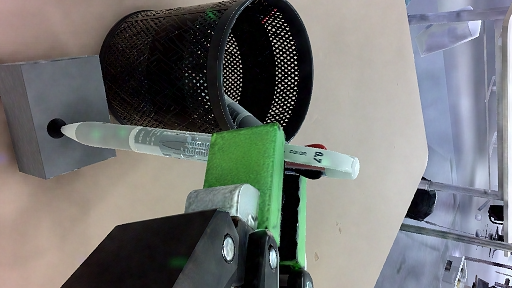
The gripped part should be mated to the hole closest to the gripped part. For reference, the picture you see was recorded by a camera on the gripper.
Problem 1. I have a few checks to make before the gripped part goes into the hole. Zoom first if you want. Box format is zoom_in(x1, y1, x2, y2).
zoom_in(10, 70, 110, 170)
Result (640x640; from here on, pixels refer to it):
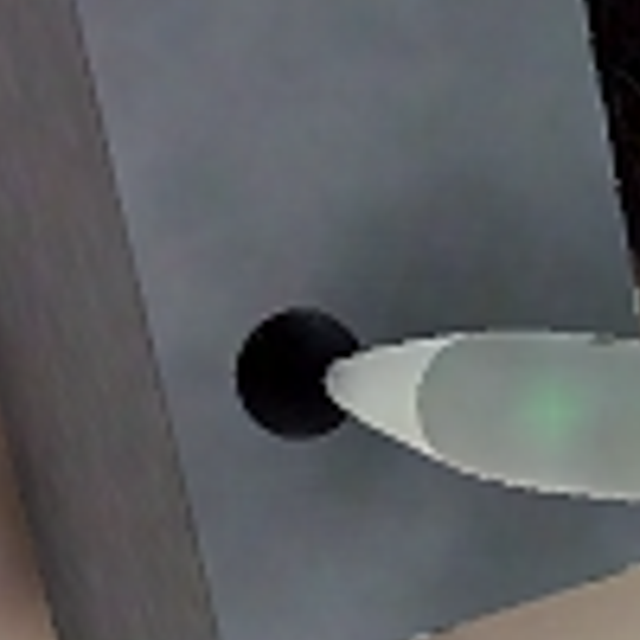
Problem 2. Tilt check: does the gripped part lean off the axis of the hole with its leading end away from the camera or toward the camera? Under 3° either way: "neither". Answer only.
Toward
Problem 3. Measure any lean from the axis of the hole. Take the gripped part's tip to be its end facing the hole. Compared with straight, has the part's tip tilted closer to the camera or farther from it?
Closer to the camera.
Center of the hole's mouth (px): [301, 374]
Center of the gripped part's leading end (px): [344, 381]
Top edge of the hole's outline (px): [312, 308]
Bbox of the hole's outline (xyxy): [236, 308, 364, 440]
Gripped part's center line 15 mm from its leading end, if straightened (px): [453, 398]
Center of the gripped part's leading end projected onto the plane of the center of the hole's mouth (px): [299, 375]
